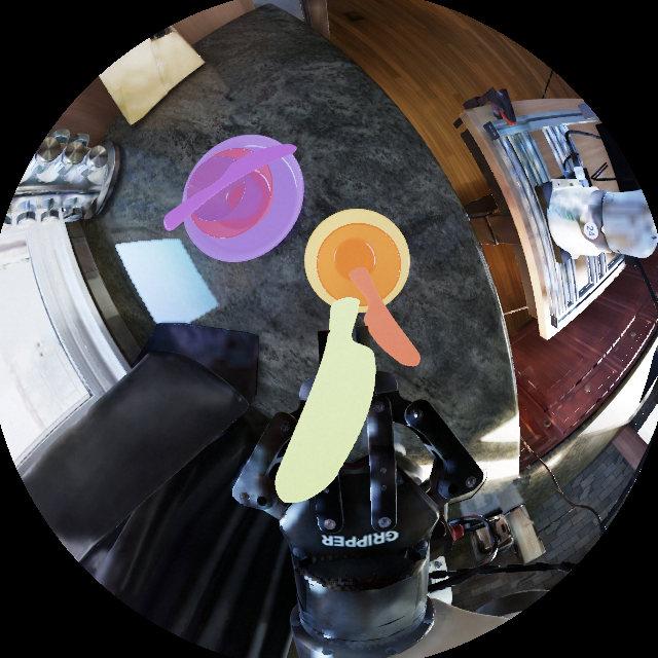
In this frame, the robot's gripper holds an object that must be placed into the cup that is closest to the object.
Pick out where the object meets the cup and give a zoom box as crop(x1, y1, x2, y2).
crop(210, 170, 470, 430)
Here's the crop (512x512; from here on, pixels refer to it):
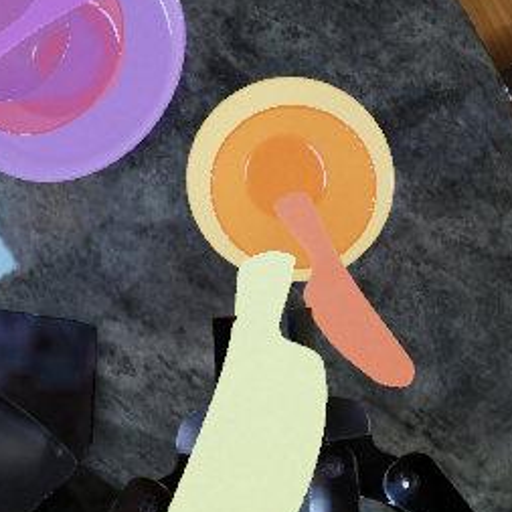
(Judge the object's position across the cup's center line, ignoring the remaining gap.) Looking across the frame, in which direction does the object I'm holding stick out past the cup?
To the left.
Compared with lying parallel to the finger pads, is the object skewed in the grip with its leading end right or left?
Right
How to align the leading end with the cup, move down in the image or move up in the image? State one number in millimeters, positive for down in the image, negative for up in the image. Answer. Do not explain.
-28.4
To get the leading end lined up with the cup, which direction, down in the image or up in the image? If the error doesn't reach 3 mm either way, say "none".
Up
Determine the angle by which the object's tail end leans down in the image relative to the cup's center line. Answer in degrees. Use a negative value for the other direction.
0
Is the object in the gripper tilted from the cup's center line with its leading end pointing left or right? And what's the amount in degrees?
4° right
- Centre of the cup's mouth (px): [294, 188]
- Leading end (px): [269, 255]
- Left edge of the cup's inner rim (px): [213, 187]
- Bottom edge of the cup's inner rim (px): [292, 266]
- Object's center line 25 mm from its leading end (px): [266, 269]
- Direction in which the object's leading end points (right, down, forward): [0.11, -0.34, 0.93]
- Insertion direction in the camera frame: [0.05, -0.35, 0.94]
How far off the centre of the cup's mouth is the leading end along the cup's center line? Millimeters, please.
Can't tell exactly when looking along the axis: probably 3 to 26 mm. A look from the side would help.
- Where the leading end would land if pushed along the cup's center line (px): [269, 249]
